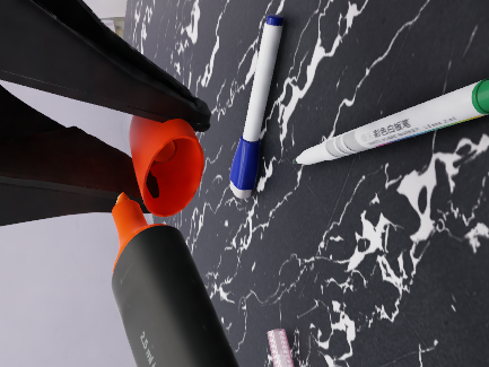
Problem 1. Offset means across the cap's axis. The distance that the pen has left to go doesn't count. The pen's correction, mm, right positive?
16 mm
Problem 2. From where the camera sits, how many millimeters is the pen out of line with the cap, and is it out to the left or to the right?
16 mm, to the left
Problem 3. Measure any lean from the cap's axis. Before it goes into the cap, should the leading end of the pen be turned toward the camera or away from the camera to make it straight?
away
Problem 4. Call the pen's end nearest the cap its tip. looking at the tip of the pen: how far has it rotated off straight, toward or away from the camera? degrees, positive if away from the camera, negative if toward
-8°
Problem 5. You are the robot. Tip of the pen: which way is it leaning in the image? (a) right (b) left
b
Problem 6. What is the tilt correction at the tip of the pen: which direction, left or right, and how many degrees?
Right, 4°
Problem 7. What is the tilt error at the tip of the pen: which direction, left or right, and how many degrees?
Left, 4°
